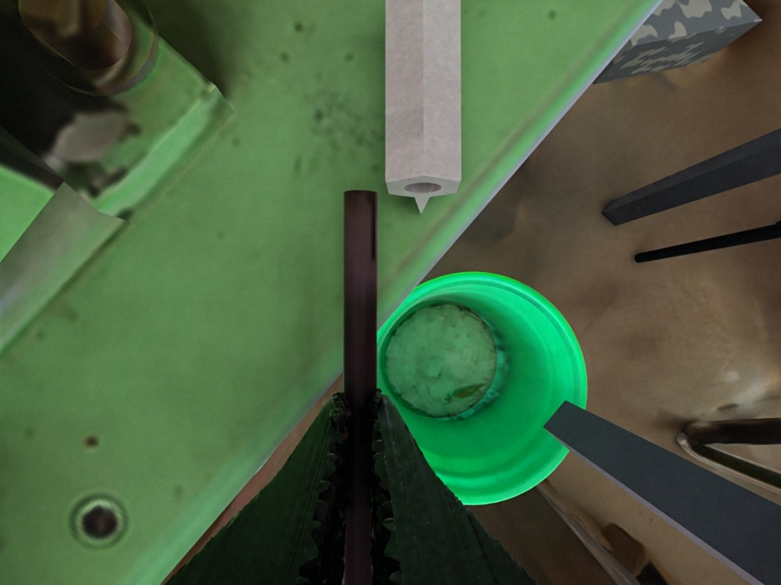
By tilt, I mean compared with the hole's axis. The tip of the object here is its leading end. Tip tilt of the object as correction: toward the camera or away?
As correction, the tip should be tilted 5° away from the camera.
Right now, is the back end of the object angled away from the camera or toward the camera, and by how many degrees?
Away from the camera, 5 degrees
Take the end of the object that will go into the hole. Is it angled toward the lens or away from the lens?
Toward the lens
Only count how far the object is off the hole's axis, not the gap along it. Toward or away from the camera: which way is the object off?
Toward the camera
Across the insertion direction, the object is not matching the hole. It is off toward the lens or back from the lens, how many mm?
Toward the lens, 2.8 mm.
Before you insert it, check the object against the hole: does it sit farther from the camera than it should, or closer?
Closer
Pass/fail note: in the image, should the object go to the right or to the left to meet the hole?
To the right
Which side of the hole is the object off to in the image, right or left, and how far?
Left, 13.9 mm
